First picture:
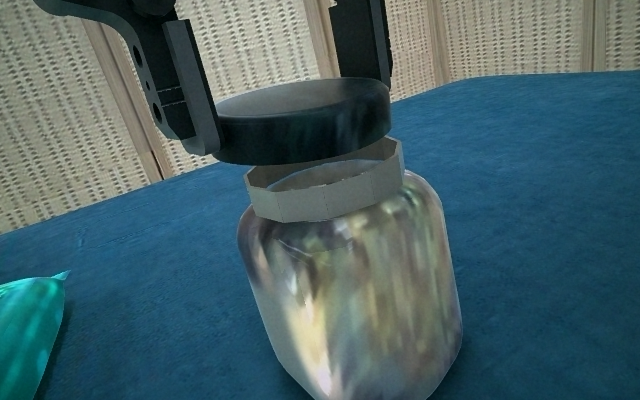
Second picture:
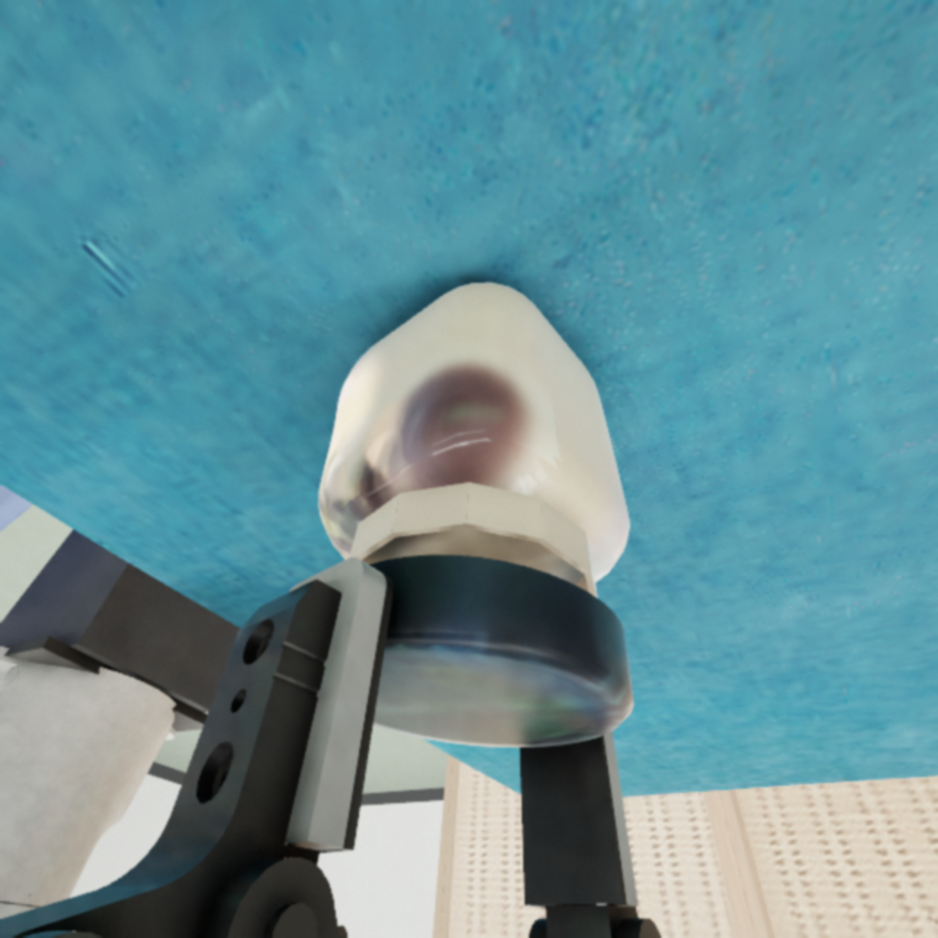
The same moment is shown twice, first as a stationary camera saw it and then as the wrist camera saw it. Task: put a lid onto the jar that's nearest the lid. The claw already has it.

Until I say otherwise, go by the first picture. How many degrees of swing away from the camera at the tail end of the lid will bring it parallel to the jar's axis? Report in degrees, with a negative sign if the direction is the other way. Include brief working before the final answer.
If it were straight, the lid would be seen about 78° from end-on
It's seen about 75° from end-on
Its tail end leans 78 - 75 = 3° closer to the camera, so its leading end points farther from the camera
So: 3
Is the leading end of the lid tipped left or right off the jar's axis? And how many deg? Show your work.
Leading end at (300, 133)
10 mm back along its center line: (295, 107)
If it were straight, that would be at (294, 107)
The difference has a component of 1.8 px right
At about 2.76 px/mm, that's 1.8 / 2.76 = 0.7 mm
Its tail end leans asin(0.7 / 10) = 4° that way, so its leading end points left
So: Left, 4°
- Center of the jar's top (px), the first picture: (320, 158)
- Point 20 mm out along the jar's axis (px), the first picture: (308, 106)
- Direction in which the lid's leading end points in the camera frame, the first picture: [0.15, 0.89, 0.42]
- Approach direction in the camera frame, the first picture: [0.22, 0.90, 0.37]
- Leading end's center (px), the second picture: (465, 637)
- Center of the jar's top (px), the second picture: (469, 604)
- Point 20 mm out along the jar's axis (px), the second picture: (463, 688)
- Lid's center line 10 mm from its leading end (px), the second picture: (459, 684)
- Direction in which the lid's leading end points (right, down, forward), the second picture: [0.11, -0.75, 0.65]
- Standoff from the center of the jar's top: 11.0 mm
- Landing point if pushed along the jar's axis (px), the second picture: (468, 592)
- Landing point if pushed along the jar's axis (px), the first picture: (307, 161)
